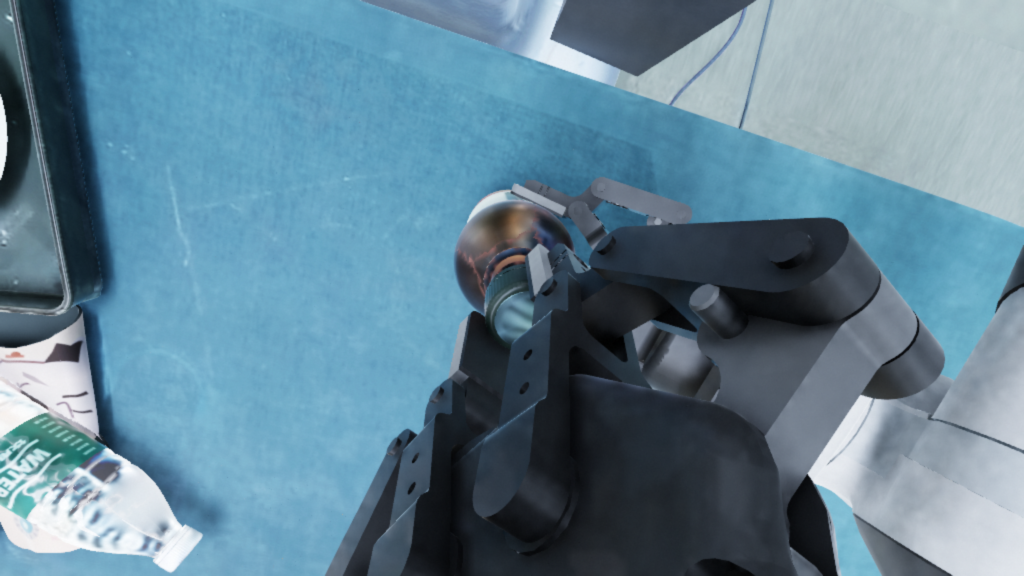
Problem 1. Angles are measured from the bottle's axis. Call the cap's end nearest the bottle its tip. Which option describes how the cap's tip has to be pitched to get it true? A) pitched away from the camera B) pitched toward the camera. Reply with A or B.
A

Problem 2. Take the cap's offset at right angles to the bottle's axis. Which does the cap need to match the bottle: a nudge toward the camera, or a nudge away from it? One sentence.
It needs a nudge away from the camera.

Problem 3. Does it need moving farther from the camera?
Yes.

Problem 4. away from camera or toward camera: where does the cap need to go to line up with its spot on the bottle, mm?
away from camera, 2.8 mm
